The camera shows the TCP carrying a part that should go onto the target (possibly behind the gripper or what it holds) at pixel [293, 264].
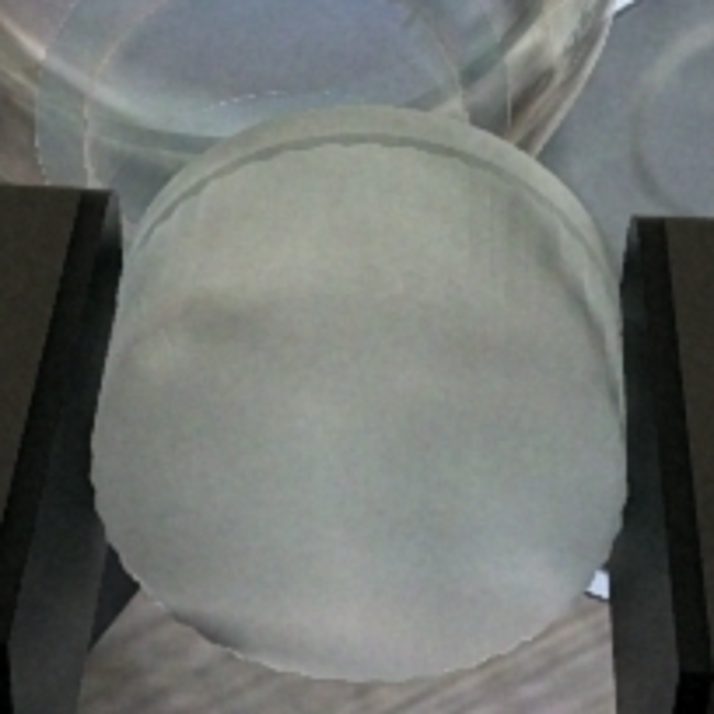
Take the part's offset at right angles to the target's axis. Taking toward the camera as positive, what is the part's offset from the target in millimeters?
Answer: -3 mm
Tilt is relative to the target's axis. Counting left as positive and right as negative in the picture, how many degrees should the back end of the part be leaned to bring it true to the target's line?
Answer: -9°
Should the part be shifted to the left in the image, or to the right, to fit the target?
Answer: It should be shifted to the left.
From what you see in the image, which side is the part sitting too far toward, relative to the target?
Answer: The right
